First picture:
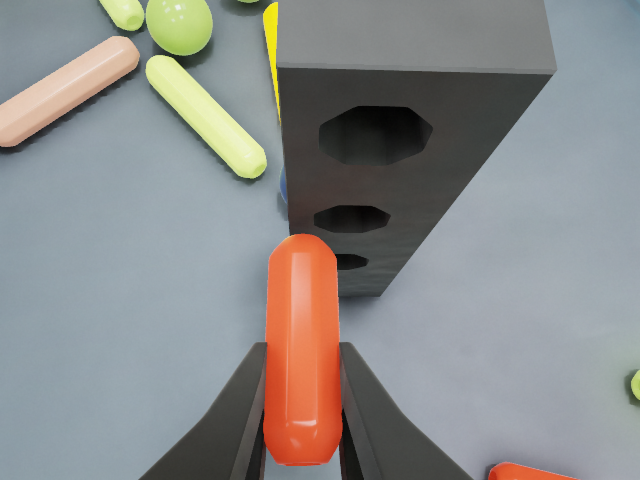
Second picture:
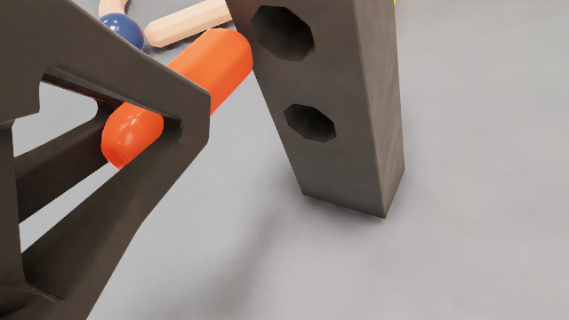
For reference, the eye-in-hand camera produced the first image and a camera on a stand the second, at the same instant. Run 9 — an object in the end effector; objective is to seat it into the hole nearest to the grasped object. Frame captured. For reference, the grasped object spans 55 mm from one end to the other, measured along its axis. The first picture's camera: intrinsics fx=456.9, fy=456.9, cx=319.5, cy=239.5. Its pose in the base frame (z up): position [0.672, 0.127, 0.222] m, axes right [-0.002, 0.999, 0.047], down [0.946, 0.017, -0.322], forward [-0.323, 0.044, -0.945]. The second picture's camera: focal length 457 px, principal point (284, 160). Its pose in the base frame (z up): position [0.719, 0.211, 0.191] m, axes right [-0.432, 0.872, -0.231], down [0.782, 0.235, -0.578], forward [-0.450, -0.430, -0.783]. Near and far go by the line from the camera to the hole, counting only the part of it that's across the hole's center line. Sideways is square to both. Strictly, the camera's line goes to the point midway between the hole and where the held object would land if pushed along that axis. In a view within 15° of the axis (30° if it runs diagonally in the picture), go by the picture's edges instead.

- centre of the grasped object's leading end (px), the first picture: (302, 243)
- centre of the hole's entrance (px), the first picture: (351, 220)
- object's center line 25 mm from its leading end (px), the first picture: (302, 331)
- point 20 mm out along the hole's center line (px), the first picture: (352, 290)
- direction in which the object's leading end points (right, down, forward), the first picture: [-0.02, -0.87, 0.50]
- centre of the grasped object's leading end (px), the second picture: (236, 45)
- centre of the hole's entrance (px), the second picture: (282, 34)
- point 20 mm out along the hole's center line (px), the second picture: (252, 80)
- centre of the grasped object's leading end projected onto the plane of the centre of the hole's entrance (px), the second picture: (246, 31)
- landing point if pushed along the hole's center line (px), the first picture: (303, 220)
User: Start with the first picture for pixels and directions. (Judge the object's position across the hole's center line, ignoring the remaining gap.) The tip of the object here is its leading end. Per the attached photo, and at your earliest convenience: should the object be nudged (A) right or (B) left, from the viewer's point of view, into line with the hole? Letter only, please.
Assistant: A
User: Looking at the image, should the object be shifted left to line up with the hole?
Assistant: No
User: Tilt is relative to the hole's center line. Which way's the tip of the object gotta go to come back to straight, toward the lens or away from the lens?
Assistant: Toward
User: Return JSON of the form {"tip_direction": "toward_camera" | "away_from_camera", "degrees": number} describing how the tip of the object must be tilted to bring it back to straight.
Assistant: {"tip_direction": "toward_camera", "degrees": 11.1}
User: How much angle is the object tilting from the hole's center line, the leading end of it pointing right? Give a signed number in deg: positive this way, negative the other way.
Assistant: -1.3
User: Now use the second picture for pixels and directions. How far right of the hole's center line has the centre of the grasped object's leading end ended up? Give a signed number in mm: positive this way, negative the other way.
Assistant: -9.7
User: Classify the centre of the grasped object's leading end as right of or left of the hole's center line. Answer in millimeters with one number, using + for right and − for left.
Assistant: -9.7
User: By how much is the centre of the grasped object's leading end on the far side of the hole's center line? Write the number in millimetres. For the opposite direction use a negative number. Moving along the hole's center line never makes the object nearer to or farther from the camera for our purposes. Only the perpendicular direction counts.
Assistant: 9.2
